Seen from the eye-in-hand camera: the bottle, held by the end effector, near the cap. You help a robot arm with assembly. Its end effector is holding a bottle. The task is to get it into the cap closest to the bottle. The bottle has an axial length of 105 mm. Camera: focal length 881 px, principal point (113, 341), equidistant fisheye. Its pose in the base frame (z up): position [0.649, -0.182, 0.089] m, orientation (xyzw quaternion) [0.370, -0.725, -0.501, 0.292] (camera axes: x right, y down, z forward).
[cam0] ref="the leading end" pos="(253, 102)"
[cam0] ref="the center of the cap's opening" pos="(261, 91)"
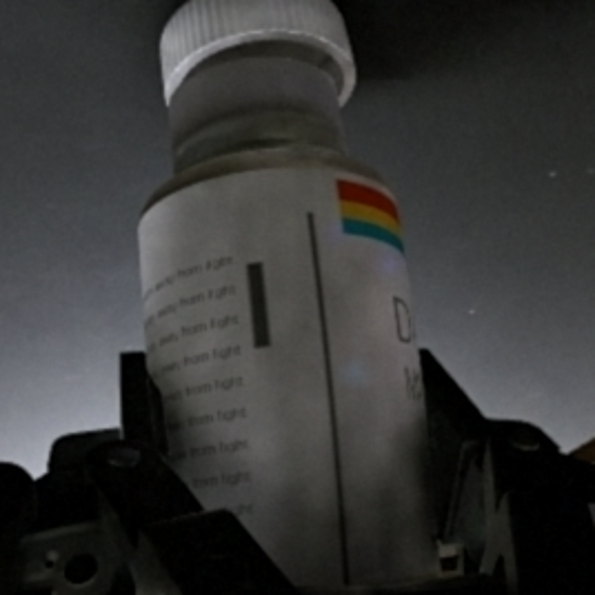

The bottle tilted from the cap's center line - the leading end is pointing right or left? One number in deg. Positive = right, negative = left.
1.2
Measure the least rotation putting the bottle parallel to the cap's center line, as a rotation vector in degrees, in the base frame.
[3, 4, 0]
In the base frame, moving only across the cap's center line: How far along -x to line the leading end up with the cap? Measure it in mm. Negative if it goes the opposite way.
1
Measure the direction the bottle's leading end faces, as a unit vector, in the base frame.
[0.06, -0.05, -1.00]
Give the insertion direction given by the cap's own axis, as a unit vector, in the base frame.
[0.00, 0.00, -1.00]
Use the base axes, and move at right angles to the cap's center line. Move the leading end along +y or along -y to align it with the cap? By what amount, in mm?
-y, 2 mm
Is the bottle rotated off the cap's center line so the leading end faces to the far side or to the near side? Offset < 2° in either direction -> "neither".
Near side
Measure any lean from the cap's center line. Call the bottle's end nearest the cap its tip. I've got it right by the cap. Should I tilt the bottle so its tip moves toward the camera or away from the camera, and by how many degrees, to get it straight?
Tip away from the camera, 4.4°
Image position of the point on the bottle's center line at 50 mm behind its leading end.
(280, 339)
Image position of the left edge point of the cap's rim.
(177, 103)
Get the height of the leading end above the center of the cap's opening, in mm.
3 mm
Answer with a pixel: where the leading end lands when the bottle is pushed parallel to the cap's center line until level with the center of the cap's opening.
(251, 91)
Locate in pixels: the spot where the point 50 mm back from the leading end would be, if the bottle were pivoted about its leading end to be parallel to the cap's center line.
(285, 332)
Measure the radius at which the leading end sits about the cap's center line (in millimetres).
2 mm
